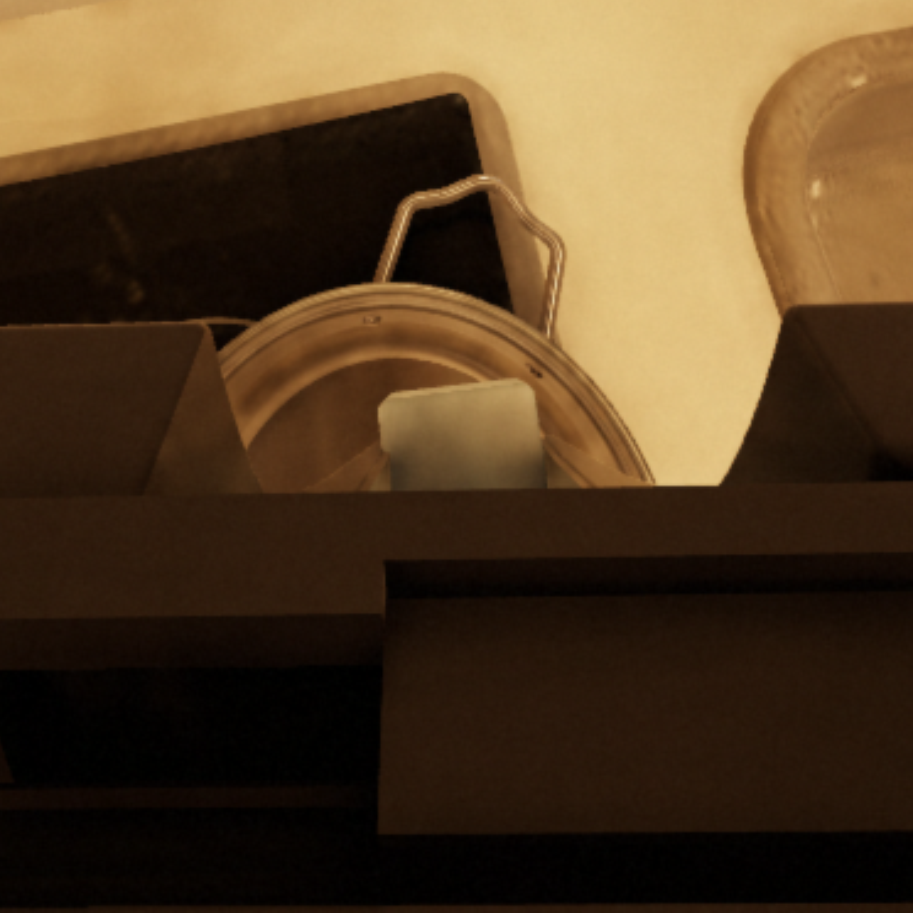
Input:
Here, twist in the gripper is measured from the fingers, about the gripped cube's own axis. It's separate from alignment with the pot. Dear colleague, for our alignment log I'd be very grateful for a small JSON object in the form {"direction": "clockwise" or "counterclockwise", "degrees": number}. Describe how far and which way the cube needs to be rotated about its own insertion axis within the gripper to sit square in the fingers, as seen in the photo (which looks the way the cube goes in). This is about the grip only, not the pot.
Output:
{"direction": "clockwise", "degrees": 5}

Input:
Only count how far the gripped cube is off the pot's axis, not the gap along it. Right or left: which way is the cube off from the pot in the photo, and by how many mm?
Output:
Right, 12.4 mm

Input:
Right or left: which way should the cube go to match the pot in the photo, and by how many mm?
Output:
Left, 12.4 mm

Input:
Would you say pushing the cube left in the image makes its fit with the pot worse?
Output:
No

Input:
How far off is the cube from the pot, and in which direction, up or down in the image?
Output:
21.4 mm up

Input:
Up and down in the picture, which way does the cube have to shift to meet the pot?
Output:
Down

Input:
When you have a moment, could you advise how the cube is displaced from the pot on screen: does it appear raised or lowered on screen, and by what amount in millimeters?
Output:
Raised, 21.4 mm
